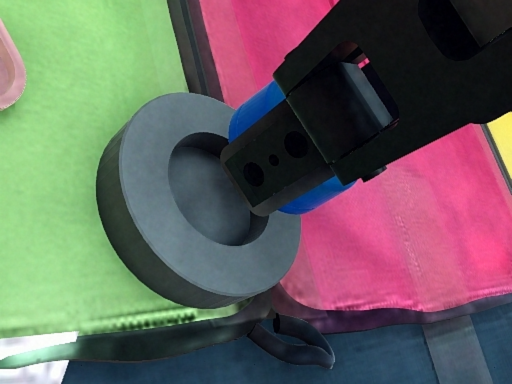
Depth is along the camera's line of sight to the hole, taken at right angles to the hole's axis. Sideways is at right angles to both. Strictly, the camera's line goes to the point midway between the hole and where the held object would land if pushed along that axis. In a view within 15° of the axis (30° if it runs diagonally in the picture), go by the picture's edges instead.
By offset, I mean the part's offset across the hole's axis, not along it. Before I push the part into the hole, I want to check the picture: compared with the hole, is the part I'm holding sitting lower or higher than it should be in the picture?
lower
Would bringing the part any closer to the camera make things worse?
No
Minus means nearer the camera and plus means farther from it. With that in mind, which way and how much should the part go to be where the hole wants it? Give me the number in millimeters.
-3.9 mm
